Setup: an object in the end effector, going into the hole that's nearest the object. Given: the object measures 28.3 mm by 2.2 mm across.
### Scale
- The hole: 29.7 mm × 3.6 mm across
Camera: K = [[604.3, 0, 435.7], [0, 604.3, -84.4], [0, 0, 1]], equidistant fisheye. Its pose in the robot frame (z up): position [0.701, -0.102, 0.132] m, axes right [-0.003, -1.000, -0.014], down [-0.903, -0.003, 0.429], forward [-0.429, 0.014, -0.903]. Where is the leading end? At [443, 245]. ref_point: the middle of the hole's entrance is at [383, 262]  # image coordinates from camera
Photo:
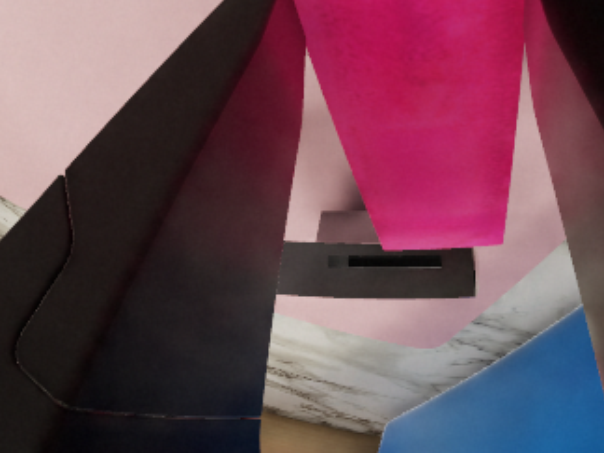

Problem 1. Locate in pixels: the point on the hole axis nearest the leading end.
[375, 262]
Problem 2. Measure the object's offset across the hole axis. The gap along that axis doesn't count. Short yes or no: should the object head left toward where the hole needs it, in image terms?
Yes
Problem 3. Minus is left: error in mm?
16 mm
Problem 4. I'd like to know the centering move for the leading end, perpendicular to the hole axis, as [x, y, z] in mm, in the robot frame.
[-3.6, 16.1, 3.4]
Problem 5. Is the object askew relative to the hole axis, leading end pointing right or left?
Left
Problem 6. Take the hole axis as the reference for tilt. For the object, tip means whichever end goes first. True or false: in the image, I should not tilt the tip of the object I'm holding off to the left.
True
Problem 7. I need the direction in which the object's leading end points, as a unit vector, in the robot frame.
[-0.97, -0.05, -0.25]
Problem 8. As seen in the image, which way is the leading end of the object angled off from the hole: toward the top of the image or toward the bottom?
bottom
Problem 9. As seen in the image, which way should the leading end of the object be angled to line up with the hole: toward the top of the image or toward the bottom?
top
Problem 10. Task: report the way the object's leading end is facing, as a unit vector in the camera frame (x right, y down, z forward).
[0.05, 0.77, 0.64]
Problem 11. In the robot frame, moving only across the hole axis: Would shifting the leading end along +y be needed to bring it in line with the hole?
Yes
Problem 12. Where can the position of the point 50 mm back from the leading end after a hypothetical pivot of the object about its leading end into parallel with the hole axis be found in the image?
[419, 240]
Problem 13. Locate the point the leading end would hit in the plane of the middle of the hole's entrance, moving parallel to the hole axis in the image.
[446, 245]
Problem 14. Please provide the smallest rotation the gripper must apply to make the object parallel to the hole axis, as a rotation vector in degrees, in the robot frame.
[0, -18, 2]
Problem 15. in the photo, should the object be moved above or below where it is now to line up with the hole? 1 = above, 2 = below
2
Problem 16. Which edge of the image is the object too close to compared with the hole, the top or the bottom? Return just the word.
top
